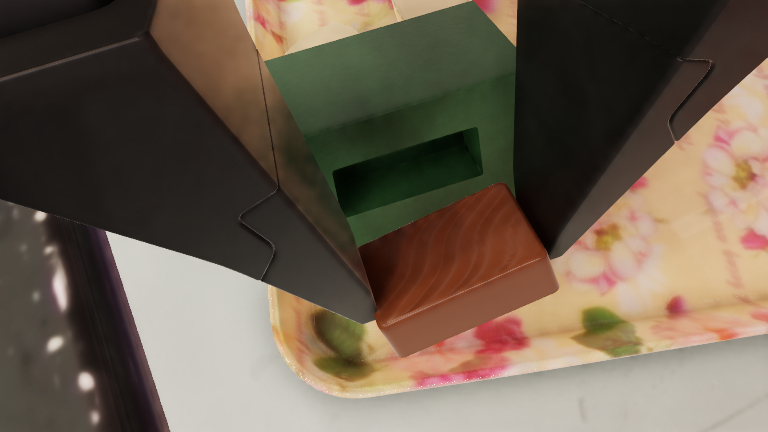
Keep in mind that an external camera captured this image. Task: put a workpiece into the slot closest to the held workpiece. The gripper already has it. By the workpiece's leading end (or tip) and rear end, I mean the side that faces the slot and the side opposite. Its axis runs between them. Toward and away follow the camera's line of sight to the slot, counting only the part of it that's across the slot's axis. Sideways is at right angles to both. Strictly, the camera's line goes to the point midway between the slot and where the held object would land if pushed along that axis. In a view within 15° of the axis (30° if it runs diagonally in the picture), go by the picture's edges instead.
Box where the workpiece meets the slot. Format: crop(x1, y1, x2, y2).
crop(200, 90, 520, 410)
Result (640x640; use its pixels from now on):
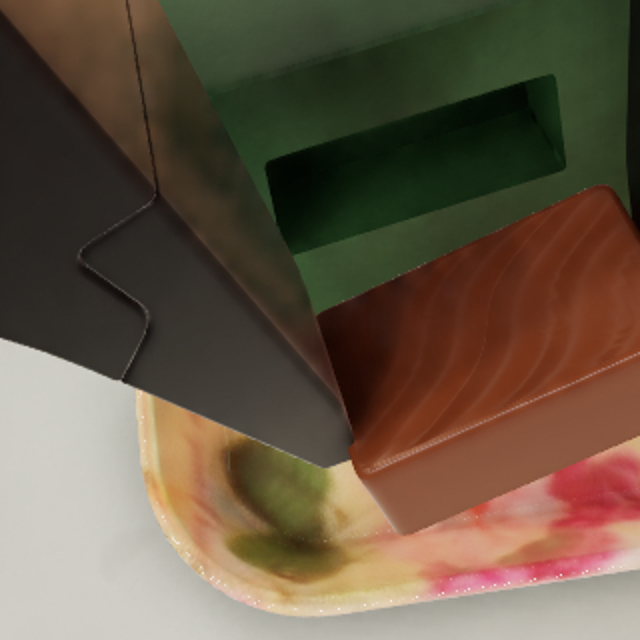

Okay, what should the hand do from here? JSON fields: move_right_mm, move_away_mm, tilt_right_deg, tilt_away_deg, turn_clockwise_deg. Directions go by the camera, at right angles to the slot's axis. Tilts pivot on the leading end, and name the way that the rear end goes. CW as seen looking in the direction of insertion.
{"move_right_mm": 0.0, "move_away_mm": 0.3, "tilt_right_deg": 0, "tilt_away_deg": -5, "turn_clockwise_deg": 12}

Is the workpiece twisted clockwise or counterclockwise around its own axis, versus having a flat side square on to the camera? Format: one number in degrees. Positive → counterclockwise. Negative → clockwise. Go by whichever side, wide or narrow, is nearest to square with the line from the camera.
+2

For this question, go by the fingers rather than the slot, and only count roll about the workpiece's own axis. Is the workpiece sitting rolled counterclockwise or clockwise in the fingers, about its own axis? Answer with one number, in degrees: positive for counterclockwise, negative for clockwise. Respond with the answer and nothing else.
+12
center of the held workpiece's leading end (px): (467, 273)
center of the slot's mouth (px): (419, 167)
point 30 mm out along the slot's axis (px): (509, 365)
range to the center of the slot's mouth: 11.8 cm
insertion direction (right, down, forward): [-0.26, -0.70, 0.66]
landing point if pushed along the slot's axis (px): (418, 165)
